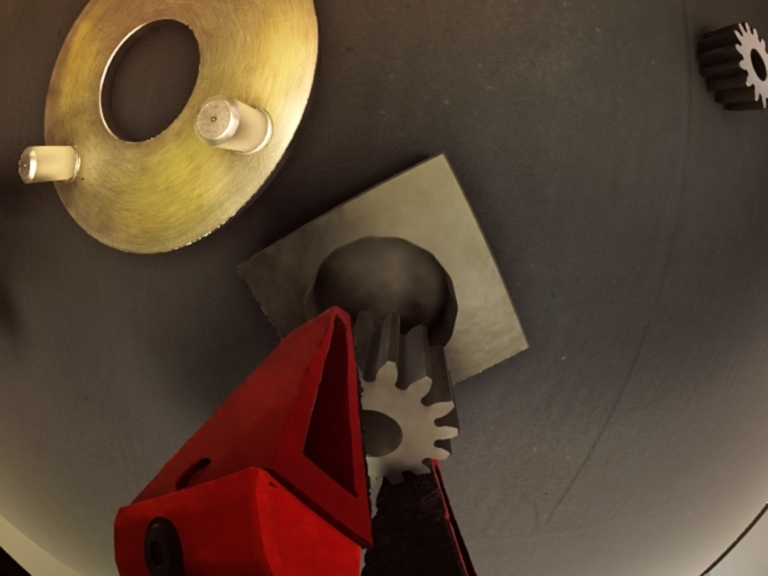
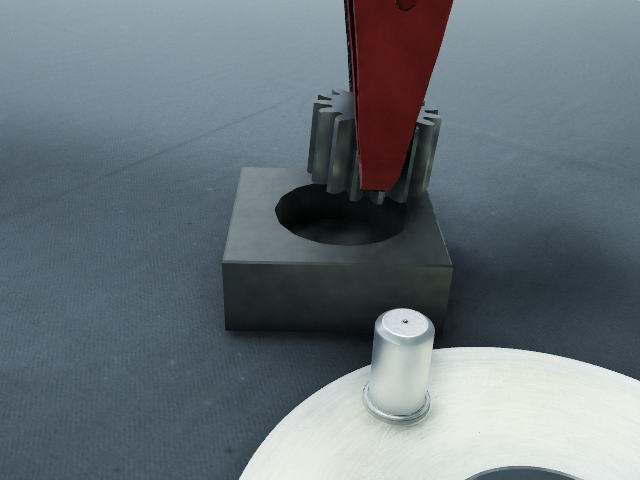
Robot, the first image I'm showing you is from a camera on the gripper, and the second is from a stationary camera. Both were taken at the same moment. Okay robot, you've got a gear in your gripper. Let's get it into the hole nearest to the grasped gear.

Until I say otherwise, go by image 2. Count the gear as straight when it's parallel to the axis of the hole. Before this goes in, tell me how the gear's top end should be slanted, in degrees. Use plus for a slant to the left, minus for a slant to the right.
+4°
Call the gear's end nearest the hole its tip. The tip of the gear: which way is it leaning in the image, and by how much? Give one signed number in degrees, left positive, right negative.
4°
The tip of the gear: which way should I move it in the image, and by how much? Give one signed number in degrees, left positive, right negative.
-4°
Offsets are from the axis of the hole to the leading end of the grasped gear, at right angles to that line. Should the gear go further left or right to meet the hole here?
left
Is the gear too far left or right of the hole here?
right
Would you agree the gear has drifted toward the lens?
No
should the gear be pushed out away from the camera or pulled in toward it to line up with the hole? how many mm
pulled in toward the camera, 16 mm
